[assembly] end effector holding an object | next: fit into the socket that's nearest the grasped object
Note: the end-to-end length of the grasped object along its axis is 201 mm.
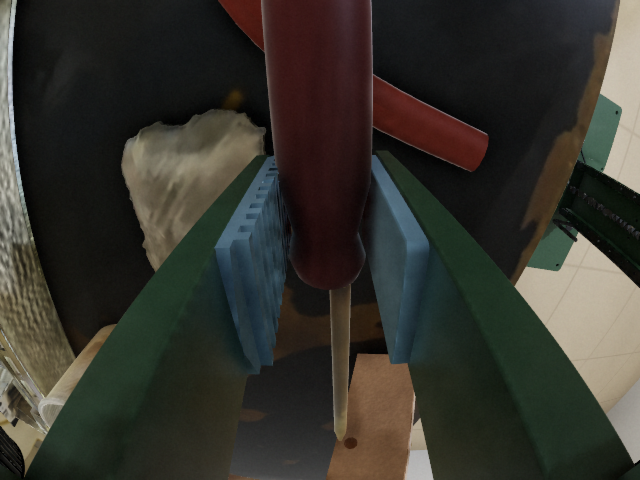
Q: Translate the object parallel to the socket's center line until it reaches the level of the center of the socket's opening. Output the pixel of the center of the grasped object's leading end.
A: (341, 443)

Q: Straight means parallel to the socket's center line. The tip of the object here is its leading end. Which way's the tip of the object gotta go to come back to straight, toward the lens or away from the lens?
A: Toward

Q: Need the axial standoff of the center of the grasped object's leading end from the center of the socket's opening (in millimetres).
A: 5.4 mm

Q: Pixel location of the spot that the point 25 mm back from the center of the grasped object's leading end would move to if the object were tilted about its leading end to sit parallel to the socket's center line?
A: (332, 417)

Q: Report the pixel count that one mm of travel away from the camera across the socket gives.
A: 1.6

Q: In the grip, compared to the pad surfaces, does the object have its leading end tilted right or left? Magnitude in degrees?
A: Right, 1°

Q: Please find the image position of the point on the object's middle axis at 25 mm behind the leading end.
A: (339, 420)

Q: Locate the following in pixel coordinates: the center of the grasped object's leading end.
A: (340, 439)

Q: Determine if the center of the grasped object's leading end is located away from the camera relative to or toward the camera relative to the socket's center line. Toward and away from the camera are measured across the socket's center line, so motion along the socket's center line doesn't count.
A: Away

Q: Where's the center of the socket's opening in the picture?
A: (350, 443)
